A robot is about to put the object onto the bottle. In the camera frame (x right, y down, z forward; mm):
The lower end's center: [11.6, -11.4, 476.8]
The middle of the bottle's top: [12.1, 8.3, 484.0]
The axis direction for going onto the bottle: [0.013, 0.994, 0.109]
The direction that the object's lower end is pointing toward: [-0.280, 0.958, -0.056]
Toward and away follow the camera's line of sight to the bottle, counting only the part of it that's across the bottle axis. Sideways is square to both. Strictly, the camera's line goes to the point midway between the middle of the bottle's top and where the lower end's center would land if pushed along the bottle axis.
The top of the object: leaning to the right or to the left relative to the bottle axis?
right
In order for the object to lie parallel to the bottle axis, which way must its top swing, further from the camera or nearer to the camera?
nearer
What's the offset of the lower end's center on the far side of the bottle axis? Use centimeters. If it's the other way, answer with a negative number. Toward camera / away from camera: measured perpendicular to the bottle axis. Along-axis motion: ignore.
-0.50
